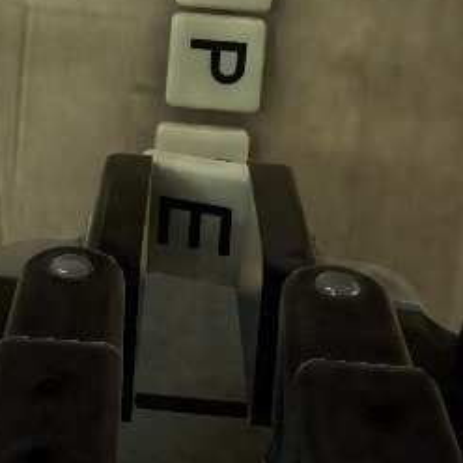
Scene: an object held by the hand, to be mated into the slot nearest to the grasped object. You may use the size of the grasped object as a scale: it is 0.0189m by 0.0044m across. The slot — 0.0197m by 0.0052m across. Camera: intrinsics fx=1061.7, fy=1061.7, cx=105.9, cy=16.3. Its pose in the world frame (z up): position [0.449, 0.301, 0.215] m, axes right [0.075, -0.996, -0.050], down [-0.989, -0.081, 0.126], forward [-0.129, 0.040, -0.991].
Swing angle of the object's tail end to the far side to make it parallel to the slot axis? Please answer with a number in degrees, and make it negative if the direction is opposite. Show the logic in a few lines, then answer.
If it were straight, the object would be seen about 69° from end-on
It's seen about 60° from end-on
Its tail end leans 69 - 60 = 9° to the near side, so its leading end points to the far side
So: +9
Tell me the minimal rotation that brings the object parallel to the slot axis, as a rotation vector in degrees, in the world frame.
[0, 9, -1]
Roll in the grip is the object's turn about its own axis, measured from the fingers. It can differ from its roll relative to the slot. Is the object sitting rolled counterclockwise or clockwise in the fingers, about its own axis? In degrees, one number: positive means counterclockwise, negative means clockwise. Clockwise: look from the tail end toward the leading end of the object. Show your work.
Across its leading end, its midline runs from (132, 262) to (251, 286)
Square in the fingers, that would run from (130, 269) to (252, 279)
So it's rolled about 12° clockwise
So: -12
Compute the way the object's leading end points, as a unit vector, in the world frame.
[-0.99, -0.02, -0.16]
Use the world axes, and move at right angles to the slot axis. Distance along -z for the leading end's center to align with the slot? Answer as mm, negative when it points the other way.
0.0
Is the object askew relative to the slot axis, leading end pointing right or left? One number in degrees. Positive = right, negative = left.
0
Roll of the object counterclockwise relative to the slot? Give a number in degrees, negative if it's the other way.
-13
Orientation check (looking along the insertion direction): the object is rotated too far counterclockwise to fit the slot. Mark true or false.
False
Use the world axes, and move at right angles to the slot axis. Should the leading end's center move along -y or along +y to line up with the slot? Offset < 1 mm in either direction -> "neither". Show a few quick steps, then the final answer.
Move right ≈ 2.8 mm, along [0.00, -1.00, 0.07]
Move to the far side ≈ 0.2 mm, along [0.00, -0.07, -1.00]
y: 2.8 × -1.0 + 0.2 × -0.07 = -2.8 mm
So: -y
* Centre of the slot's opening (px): (197, 406)
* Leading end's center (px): (191, 274)
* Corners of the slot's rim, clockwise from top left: (135, 392), (258, 403), (261, 420), (134, 408)
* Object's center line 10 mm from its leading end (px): (196, 216)
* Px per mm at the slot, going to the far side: 3.1
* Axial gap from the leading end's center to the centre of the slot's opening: 21.4 mm
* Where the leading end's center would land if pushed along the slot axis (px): (179, 404)
